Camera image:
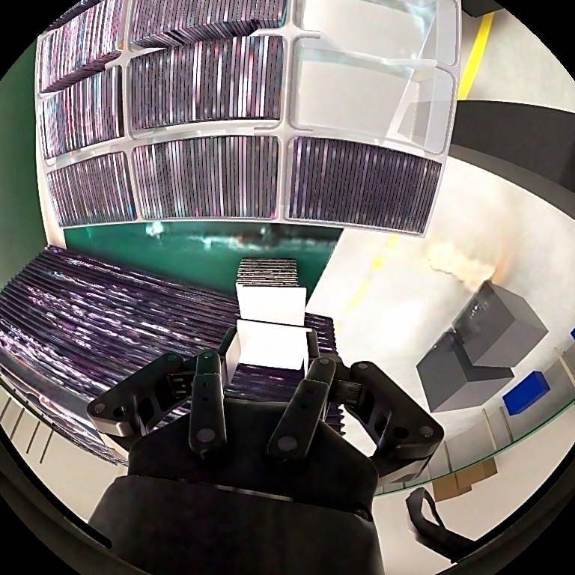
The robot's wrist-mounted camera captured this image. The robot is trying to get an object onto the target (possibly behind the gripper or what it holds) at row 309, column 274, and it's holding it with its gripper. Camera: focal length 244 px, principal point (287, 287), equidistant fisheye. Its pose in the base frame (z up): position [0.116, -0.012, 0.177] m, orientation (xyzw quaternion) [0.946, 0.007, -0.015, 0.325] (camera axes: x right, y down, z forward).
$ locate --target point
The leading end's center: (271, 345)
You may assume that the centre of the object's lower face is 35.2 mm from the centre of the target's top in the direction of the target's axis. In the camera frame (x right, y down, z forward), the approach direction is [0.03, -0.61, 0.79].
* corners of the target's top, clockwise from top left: (241, 286), (306, 287), (303, 329), (247, 327)
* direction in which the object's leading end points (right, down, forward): [0.03, -0.58, 0.81]
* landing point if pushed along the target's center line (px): (275, 310)
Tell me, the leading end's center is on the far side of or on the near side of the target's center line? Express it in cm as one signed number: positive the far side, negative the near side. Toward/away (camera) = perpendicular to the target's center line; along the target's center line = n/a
0.10
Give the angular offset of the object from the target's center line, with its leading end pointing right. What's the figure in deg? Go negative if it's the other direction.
0
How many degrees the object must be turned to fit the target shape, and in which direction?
8° counterclockwise
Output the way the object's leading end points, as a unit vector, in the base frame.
[-0.01, -0.04, -1.00]
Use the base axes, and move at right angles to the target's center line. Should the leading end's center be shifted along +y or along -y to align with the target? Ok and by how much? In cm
+y, 0.11 cm
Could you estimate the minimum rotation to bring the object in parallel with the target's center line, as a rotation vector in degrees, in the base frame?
[2, 0, 0]
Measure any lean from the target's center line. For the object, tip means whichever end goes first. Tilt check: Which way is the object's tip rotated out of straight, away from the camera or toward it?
The tip is rotated 2° away from the camera.
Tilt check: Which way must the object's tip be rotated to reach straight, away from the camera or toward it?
The tip must be rotated 2° toward the camera.
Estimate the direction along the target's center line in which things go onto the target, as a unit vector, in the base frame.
[0.00, 0.00, -1.00]
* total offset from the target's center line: 0.11 cm
